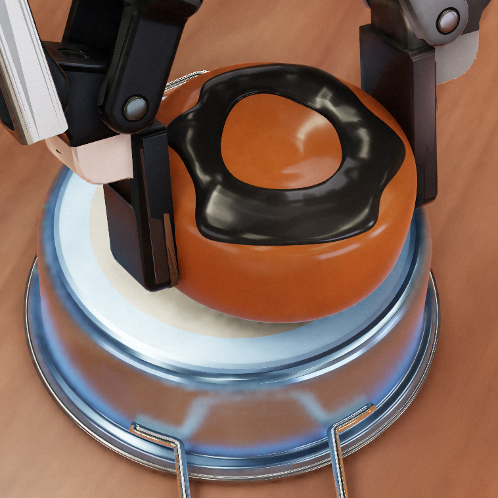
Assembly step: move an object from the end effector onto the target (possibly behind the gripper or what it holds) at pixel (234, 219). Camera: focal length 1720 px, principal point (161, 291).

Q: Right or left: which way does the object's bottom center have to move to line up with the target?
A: Left
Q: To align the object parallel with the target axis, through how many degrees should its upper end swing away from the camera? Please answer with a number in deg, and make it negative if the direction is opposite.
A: -3.7
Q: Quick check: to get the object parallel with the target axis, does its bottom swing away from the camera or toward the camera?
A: Away
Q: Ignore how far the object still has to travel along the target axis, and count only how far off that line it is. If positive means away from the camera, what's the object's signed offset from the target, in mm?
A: -6.5 mm
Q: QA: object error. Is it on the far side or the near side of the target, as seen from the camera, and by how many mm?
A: Near side, 6.5 mm
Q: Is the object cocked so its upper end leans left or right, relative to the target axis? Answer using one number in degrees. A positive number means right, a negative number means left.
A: 4.2
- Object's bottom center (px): (267, 225)
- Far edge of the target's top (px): (241, 81)
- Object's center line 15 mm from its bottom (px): (275, 177)
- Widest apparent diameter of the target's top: 380 px
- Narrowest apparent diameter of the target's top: 291 px
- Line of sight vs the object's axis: 43.5°
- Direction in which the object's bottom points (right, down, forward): [-0.07, 0.65, 0.76]
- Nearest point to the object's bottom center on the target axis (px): (234, 200)
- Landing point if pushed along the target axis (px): (266, 243)
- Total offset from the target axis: 9.8 mm
